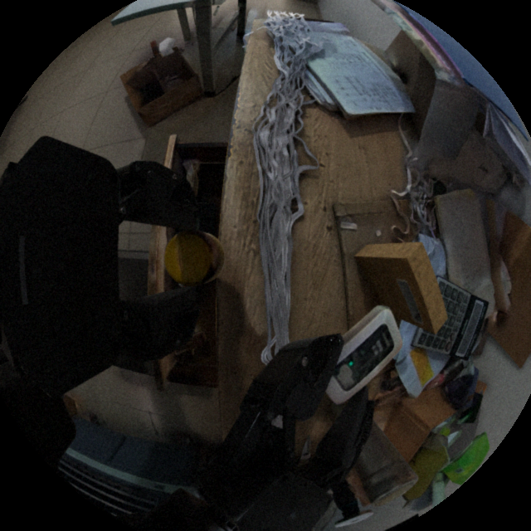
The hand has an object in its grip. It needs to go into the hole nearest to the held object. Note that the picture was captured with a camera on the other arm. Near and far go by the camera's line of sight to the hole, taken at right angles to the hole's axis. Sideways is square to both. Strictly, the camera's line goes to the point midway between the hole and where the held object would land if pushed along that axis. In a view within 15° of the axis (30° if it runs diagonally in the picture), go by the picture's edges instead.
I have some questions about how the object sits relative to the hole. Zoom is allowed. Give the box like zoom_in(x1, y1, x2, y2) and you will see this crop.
zoom_in(310, 250, 450, 390)
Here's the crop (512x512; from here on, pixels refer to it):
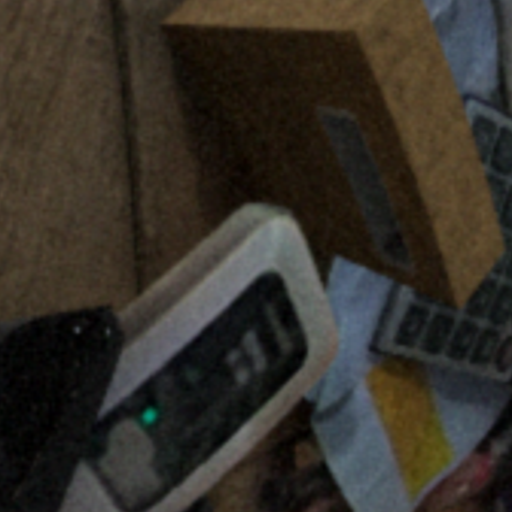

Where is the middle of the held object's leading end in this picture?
(306, 272)

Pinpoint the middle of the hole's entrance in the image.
(370, 193)

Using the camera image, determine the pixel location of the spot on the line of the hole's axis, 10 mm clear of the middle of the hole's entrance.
(350, 215)

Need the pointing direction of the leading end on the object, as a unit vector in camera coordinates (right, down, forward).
[0.83, -0.54, 0.16]

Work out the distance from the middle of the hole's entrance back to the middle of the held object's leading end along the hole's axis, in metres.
0.0346 m

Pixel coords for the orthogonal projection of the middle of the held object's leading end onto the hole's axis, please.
(298, 271)

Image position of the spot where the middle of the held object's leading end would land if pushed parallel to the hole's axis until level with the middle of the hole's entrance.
(379, 192)

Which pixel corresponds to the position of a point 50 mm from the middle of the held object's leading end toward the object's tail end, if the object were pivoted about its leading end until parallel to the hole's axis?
(179, 390)

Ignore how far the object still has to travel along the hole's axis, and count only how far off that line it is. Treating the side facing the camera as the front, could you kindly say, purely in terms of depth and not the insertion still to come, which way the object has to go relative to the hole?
Toward the back

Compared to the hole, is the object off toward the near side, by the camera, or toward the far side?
Toward the near side, 4.8 mm.

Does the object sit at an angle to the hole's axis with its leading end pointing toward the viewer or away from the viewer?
Away

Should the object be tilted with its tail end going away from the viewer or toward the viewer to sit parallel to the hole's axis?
Away
